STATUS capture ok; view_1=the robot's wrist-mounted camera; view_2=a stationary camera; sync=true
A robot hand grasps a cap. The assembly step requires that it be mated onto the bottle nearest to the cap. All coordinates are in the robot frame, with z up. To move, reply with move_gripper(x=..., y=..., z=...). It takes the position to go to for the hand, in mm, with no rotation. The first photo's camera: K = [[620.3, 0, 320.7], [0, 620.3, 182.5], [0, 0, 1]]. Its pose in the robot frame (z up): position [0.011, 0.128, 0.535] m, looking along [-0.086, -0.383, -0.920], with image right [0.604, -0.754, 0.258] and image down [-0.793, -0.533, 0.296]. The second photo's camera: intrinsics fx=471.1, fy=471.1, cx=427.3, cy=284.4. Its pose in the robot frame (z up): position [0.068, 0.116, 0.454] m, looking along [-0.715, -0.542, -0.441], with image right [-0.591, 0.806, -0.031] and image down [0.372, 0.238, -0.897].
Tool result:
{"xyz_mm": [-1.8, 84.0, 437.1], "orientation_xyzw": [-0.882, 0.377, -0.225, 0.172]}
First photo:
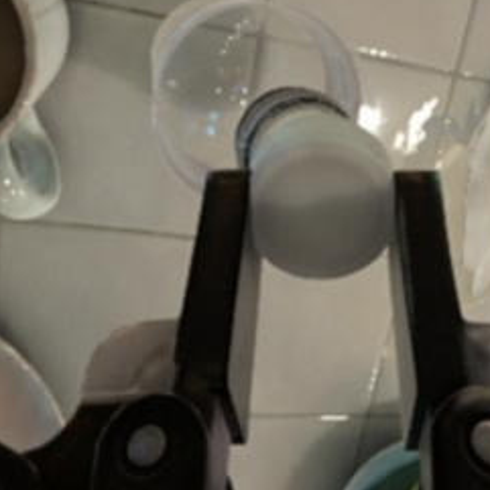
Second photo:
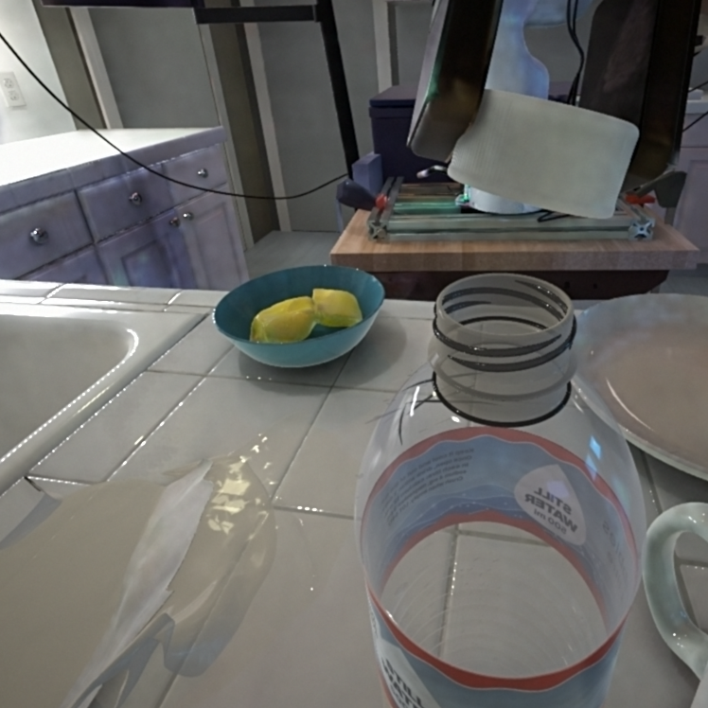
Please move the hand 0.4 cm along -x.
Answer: move_gripper(x=-5.8, y=84.0, z=437.1)

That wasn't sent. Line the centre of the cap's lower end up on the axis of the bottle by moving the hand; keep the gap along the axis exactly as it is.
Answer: move_gripper(x=-1.5, y=80.8, z=437.1)
